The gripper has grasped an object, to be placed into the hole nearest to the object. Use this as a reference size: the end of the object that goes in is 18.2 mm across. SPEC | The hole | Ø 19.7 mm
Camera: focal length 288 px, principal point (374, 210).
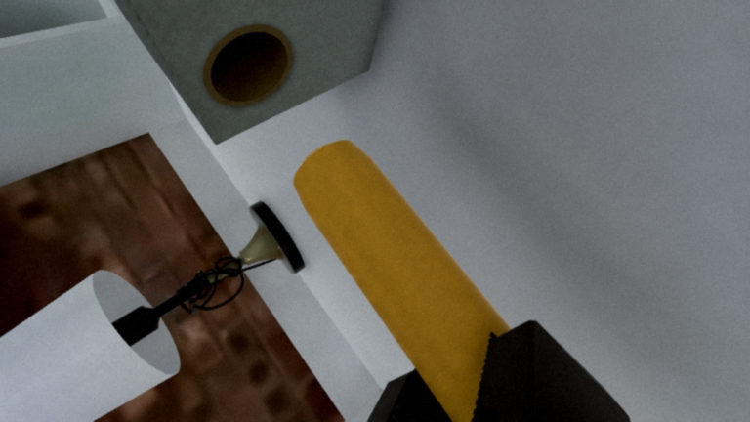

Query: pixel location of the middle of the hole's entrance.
(251, 70)
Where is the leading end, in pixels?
(320, 159)
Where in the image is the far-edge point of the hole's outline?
(268, 91)
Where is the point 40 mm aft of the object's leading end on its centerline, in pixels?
(435, 312)
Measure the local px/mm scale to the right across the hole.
4.1
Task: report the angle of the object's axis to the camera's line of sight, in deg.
65°
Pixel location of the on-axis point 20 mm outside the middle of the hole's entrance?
(299, 131)
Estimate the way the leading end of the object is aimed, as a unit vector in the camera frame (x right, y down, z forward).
[-0.60, -0.78, 0.19]
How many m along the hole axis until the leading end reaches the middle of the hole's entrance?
0.0298 m
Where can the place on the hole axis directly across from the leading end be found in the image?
(323, 163)
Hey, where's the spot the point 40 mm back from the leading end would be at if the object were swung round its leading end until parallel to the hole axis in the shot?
(435, 308)
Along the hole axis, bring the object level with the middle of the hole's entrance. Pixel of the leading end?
(245, 62)
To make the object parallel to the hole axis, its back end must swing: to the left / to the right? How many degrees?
0°
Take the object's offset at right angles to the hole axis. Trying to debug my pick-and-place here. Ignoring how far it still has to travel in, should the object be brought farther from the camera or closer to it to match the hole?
Farther
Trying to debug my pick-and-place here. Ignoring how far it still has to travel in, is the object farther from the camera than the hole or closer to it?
Closer
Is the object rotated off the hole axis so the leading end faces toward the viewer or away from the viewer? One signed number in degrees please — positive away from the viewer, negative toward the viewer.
4
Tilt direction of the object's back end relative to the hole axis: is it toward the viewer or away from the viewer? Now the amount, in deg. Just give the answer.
toward, 4°
